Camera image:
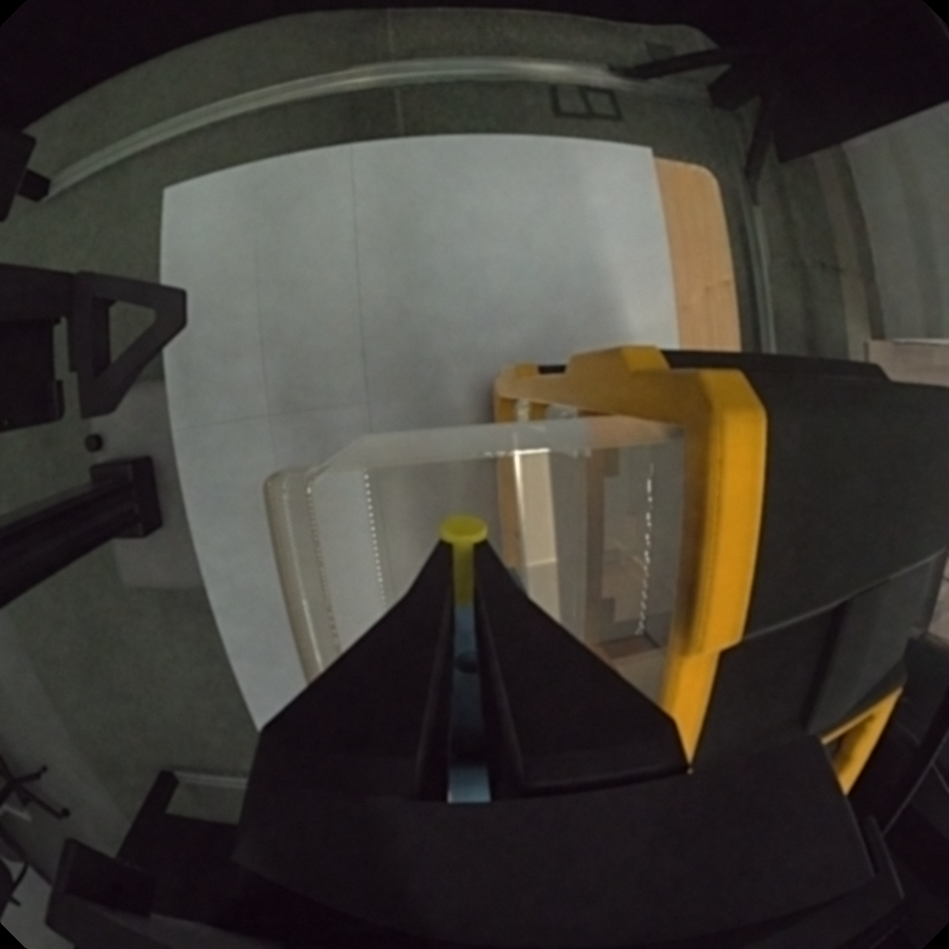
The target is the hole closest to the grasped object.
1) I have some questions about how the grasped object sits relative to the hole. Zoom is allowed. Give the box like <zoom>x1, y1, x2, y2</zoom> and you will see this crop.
<zoom>370, 480, 630, 740</zoom>
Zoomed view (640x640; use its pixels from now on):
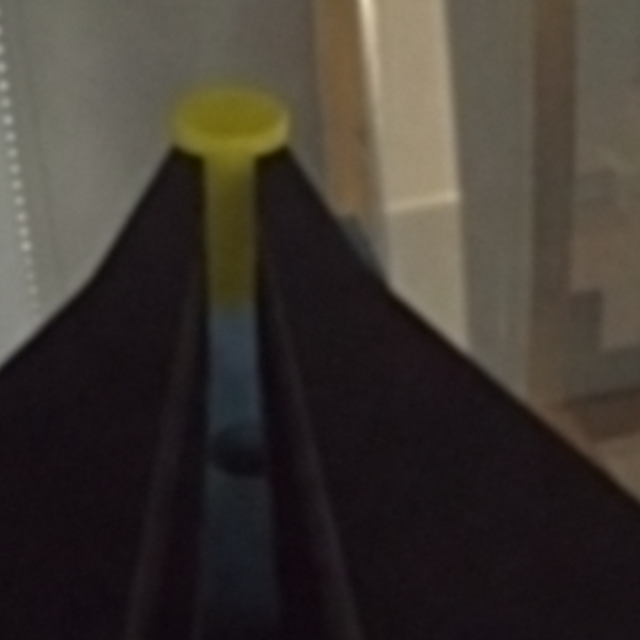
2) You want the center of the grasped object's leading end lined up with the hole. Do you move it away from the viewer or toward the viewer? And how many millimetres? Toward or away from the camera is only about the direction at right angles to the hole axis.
away, 1 mm
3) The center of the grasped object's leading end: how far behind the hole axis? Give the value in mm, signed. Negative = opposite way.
-1
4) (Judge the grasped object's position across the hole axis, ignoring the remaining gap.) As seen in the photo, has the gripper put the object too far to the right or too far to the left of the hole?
It has put it too far to the left.
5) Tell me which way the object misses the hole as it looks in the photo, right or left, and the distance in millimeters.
Left, 2 millimeters
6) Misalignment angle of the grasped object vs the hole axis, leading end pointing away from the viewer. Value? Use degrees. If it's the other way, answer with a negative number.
10
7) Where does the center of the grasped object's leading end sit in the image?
(225, 301)
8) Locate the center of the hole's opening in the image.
(254, 448)
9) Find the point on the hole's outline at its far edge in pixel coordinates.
(252, 421)
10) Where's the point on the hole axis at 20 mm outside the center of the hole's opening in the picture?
(246, 305)
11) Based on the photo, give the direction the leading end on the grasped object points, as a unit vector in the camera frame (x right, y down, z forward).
[-0.03, 0.93, 0.37]
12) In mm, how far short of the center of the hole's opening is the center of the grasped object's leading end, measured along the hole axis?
21 mm
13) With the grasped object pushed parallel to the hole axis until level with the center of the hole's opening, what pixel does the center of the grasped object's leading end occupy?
(234, 456)
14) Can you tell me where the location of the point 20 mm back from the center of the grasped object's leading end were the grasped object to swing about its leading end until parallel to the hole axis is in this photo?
(215, 132)
